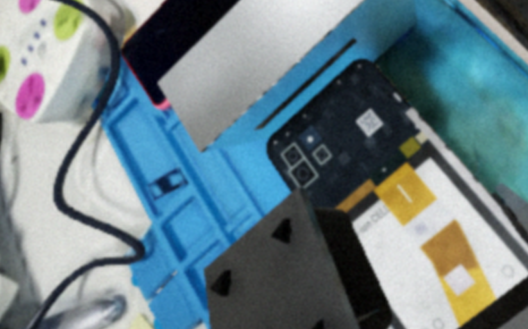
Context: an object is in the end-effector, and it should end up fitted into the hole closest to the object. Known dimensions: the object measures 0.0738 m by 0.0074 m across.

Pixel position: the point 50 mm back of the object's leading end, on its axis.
[374, 178]
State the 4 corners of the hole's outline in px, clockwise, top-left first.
[253, 130], [353, 37], [357, 41], [262, 128]
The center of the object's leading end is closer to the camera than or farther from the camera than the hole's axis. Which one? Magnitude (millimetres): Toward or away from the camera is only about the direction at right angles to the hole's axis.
Hard to tell from this view: probably between 13.0 mm closer and 0.0 mm. A closer look or another angle would help.
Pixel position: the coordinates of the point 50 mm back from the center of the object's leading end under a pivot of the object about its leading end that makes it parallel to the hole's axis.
[374, 178]
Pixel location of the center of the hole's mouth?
[305, 85]
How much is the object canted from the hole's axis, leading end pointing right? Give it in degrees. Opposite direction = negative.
0
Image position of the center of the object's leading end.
[312, 99]
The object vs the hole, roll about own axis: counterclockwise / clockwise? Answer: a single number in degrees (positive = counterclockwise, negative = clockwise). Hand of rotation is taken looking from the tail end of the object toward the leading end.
0
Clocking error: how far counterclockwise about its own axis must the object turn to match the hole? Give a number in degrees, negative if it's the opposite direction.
0
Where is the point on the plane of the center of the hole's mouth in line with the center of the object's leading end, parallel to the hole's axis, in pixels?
[301, 84]
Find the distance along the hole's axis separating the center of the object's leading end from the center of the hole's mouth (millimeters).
10.5 mm
